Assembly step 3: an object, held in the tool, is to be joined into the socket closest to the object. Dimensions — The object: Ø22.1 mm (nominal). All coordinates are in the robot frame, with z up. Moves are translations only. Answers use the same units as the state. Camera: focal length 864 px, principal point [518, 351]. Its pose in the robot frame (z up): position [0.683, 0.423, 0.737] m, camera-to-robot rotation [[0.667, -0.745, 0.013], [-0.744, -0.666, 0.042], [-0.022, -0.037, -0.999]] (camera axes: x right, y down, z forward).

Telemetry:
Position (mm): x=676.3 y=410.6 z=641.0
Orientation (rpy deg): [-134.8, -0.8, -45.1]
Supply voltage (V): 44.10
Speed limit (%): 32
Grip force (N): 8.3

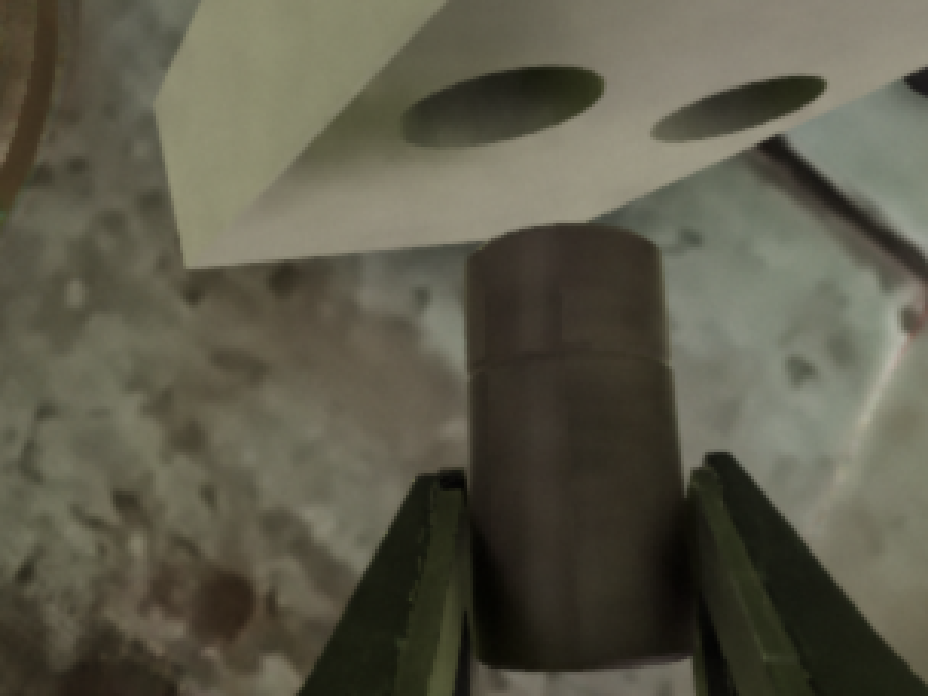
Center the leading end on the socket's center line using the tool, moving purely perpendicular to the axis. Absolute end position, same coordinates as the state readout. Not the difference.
x=673.7 y=412.5 z=640.8
